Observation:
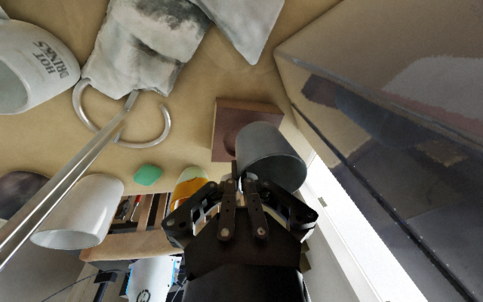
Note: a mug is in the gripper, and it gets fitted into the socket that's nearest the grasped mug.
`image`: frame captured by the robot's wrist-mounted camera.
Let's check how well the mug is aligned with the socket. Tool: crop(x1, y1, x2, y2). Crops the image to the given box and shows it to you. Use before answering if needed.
crop(170, 70, 300, 200)
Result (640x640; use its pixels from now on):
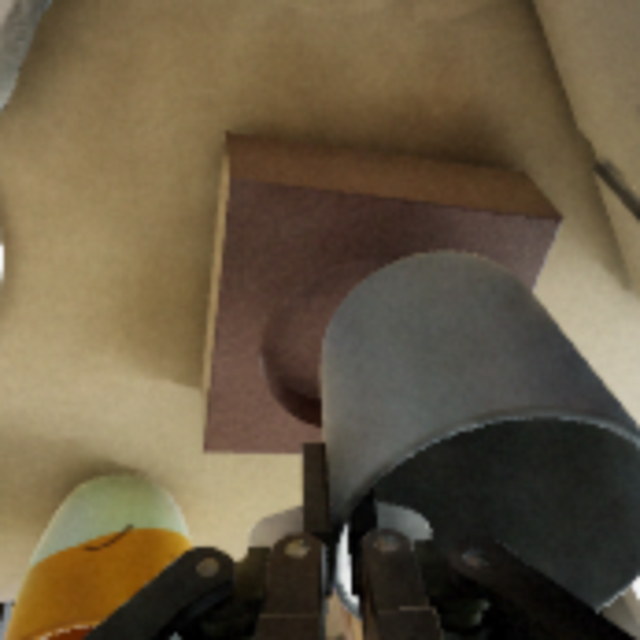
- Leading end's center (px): (431, 352)
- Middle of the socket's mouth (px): (368, 353)
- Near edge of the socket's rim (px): (333, 266)
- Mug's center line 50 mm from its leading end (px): (465, 446)
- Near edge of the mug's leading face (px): (401, 257)
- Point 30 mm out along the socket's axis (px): (383, 403)
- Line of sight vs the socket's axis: 39°
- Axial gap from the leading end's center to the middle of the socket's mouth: 29 mm
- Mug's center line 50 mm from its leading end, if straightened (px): (474, 454)
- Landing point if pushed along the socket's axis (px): (412, 306)
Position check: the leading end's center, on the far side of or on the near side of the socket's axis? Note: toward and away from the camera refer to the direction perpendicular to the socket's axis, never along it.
Near side
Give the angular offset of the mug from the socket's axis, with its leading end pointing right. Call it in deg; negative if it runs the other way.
2
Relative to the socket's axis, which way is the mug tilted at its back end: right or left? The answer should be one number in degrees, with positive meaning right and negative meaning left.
-2
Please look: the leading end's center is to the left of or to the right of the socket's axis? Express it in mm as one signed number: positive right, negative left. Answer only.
22
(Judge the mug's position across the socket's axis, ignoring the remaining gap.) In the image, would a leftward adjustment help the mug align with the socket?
Yes
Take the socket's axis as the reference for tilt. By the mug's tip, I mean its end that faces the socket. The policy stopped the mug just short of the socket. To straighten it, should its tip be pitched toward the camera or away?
Its tip should be pitched toward the camera.
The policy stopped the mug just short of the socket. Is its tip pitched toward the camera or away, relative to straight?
Its tip is pitched away from the camera.
